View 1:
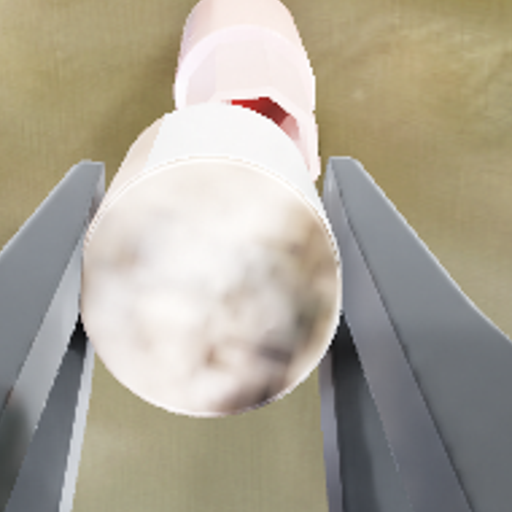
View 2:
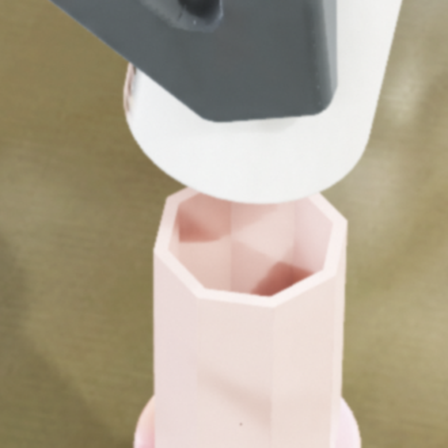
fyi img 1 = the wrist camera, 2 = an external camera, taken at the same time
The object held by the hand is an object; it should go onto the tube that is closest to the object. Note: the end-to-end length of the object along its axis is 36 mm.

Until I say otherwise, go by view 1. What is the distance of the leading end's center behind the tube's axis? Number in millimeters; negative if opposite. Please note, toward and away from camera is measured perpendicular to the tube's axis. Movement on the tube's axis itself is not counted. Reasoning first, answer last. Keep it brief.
View 1: leading end at (214, 199), tube at (251, 153)
View 2: leading end at (246, 114), tube at (251, 236)
Let g be the gap along the axis, d the offset away from view 1's camera, and s the offset to the right in view 1
s ≈ -5.4 mm
In view 1 it looks 5.5 mm out along the axis: 0.32 g + 0.94 d + 0.05 s = 5.5
In view 2 it looks 12.7 mm out along the axis: 0.69 g + 0.15 d - 0.71 s = 12.7
Solving: g = 12.4 mm, d = 1.9 mm
=> 1.9
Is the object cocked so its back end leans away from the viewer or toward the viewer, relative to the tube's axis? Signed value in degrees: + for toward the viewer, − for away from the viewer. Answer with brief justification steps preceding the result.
If it were straight, the object would be seen about 21° from end-on
It's seen about 14° from end-on
Its back end leans 21 - 14 = 7° toward the viewer, so its leading end points away from the viewer
=> 7
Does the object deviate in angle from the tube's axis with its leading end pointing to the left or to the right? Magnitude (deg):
0°
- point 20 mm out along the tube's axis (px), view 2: (253, 101)
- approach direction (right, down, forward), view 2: [0.00, 0.72, 0.70]
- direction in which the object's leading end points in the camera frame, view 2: [-0.13, 0.69, 0.71]
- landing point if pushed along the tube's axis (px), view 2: (244, 197)
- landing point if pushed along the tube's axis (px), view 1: (214, 167)
